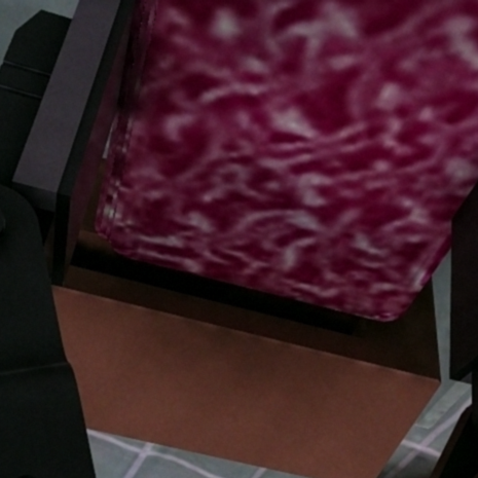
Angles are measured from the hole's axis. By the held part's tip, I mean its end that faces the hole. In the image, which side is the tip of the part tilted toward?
Left
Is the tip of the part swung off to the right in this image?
No.
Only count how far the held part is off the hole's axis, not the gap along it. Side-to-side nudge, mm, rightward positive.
-7.9 mm
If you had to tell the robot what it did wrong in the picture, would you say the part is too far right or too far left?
I'd say it's too far right.
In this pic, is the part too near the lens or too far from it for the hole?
Too near
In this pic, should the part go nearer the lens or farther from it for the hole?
Farther
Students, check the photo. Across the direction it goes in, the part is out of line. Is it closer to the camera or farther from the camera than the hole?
Closer
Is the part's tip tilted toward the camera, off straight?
No.
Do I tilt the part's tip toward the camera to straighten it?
Yes.
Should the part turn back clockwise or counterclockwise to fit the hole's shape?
clockwise
